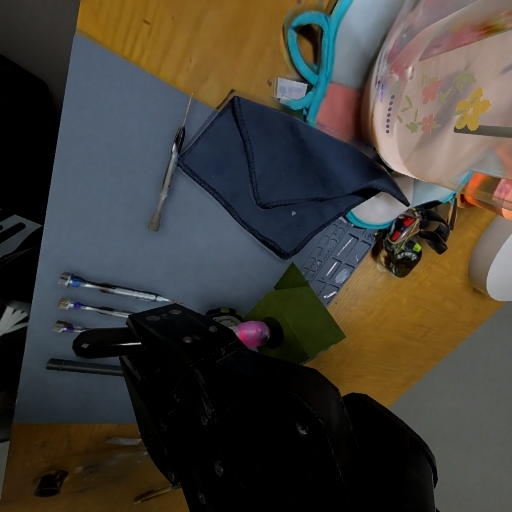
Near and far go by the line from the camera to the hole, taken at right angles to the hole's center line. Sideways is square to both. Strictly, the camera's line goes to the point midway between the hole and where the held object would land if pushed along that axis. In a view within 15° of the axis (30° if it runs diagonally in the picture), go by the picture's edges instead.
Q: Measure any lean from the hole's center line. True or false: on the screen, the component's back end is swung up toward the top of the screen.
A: True
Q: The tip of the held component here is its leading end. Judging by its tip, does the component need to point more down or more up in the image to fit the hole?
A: up
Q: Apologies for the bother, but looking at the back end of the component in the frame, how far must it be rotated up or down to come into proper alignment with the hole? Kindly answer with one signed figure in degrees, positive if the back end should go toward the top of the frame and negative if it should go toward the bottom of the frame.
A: -10°
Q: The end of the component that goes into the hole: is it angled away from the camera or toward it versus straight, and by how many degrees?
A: Toward the camera, 5°
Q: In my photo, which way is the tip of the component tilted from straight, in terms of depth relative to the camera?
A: Toward the camera
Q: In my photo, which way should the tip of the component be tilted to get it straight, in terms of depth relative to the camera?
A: Away from the camera
